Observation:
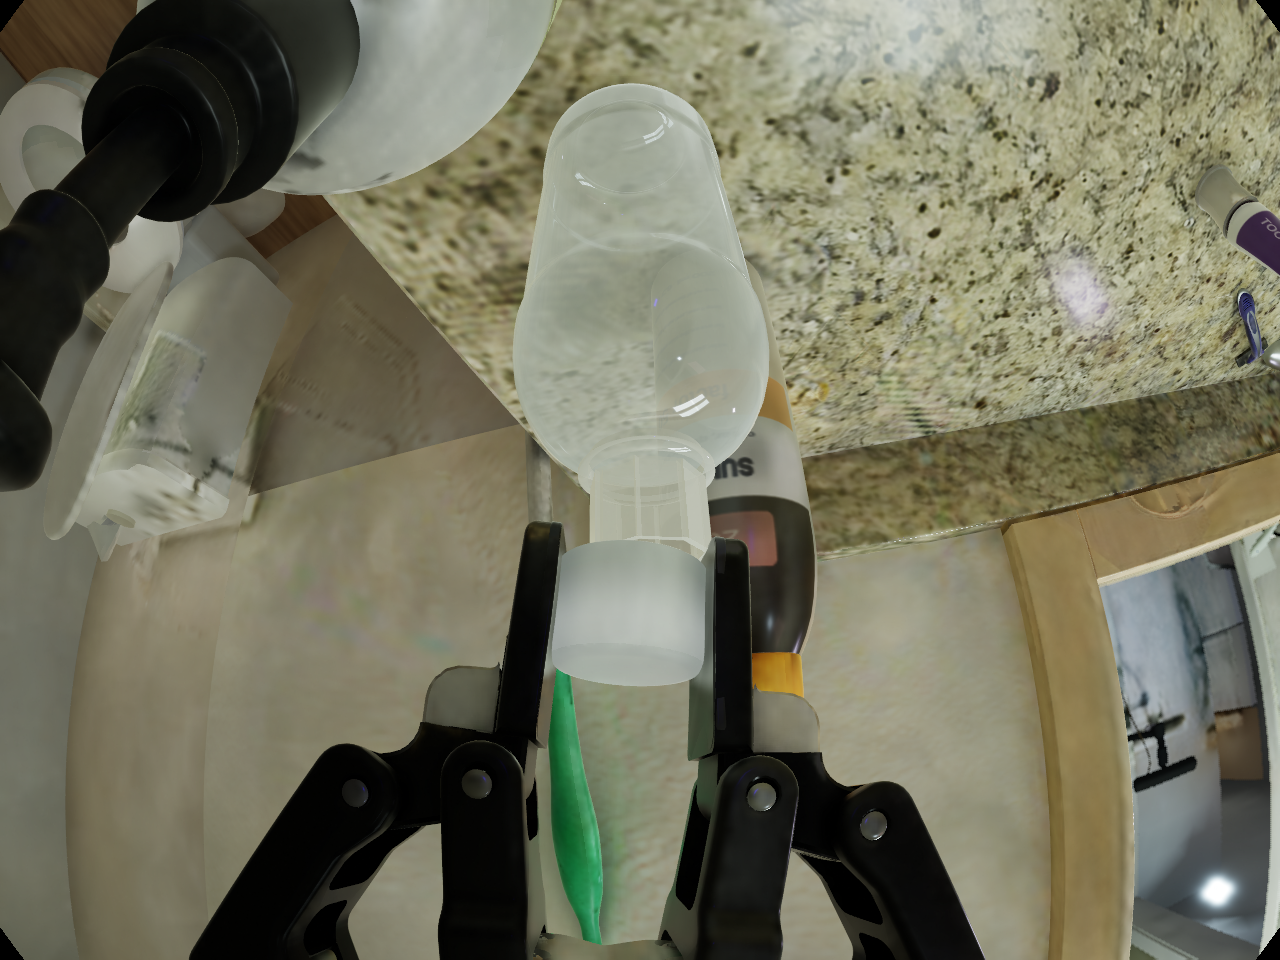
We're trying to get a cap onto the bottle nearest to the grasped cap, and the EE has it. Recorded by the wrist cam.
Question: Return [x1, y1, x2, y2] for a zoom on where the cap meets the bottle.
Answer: [480, 460, 730, 710]
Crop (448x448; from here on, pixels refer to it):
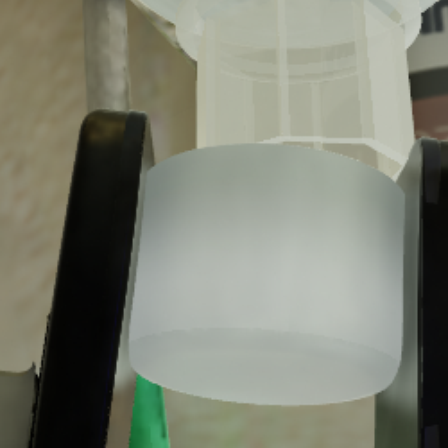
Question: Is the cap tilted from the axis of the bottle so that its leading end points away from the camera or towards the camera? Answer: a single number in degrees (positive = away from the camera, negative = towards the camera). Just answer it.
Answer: +6
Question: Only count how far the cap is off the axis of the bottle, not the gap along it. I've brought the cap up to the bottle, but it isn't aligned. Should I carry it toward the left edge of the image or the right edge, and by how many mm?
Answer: The right edge, 4 mm
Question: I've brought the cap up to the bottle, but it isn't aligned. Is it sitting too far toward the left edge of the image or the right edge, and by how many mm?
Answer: The left edge, 4 mm
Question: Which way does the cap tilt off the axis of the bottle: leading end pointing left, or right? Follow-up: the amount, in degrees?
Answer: right, 5°
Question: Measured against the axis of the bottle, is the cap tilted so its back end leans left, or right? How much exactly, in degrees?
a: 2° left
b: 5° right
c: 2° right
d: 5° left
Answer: d
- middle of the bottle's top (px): (305, 176)
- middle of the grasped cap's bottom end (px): (272, 205)
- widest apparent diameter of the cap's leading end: 272 px
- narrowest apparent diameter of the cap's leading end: 111 px
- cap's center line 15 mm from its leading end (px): (263, 339)
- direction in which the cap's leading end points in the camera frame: [0.05, -0.83, 0.56]
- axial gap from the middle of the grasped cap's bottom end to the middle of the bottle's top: 3 mm
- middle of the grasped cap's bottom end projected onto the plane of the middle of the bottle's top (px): (271, 182)
